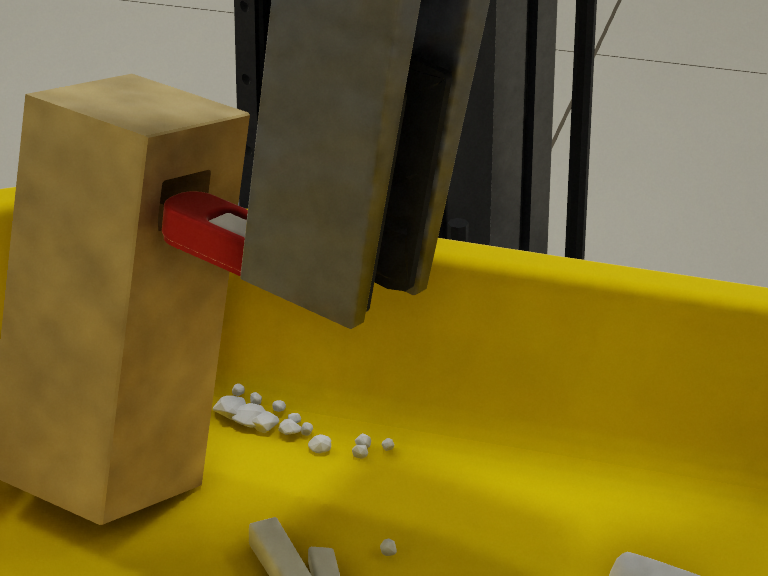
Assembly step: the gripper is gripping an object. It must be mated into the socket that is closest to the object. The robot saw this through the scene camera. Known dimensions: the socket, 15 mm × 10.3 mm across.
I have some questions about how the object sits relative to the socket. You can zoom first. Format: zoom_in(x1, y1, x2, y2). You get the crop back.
zoom_in(70, 110, 270, 310)
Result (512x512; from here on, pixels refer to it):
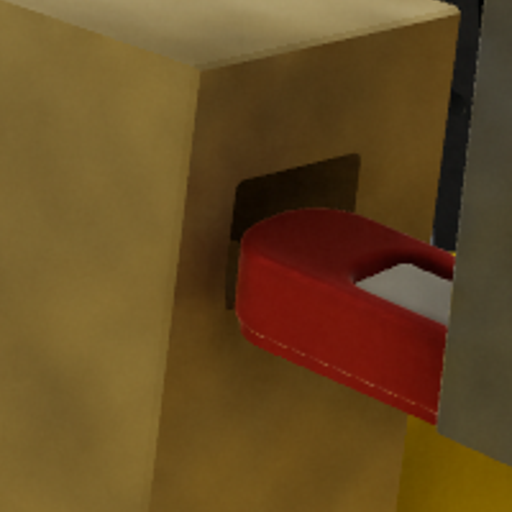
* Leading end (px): (261, 260)
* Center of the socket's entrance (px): (292, 230)
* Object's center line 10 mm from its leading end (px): (365, 305)
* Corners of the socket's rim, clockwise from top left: (236, 181), (362, 150), (346, 278), (221, 312)
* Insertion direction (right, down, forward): [-0.81, -0.30, 0.51]
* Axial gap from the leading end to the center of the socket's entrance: 2.4 mm
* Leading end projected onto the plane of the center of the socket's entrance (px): (237, 251)
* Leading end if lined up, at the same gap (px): (316, 239)
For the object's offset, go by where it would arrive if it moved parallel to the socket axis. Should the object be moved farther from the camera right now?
Yes
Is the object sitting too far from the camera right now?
No
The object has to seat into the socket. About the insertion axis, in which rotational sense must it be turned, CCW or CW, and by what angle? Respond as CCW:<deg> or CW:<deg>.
CW:7
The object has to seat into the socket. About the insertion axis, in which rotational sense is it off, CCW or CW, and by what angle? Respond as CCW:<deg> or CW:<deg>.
CCW:7
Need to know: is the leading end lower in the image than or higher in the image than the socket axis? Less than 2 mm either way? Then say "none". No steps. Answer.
Lower
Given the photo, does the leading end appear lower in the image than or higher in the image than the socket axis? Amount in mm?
2.9 mm lower
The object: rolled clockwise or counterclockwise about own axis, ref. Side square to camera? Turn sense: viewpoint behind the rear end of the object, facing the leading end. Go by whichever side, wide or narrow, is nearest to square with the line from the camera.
Counterclockwise
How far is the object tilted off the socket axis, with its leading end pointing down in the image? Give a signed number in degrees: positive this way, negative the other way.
-3
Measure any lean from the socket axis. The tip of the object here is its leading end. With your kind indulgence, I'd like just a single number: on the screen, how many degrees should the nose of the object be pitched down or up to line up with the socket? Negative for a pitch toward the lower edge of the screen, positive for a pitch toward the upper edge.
-3°
